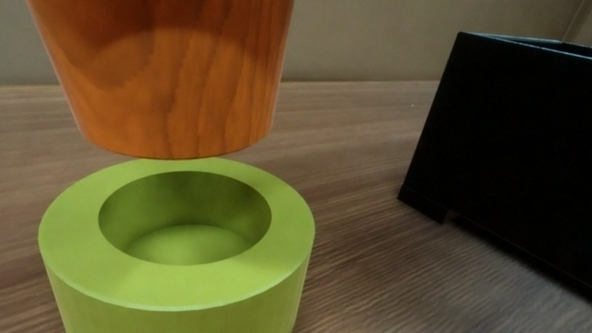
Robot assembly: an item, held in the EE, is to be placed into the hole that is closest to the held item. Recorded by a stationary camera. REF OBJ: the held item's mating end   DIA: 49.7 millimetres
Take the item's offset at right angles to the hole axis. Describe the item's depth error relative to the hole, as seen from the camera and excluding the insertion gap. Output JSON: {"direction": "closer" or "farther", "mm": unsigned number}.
{"direction": "closer", "mm": 6.4}

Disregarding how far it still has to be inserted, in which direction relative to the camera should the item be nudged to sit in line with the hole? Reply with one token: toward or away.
away

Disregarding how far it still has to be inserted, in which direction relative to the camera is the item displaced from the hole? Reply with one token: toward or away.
toward

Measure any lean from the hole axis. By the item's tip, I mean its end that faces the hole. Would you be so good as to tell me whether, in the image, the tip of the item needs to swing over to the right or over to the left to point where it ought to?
It needs to swing 4° over to the left.

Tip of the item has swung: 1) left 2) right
2

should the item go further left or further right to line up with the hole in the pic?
further right
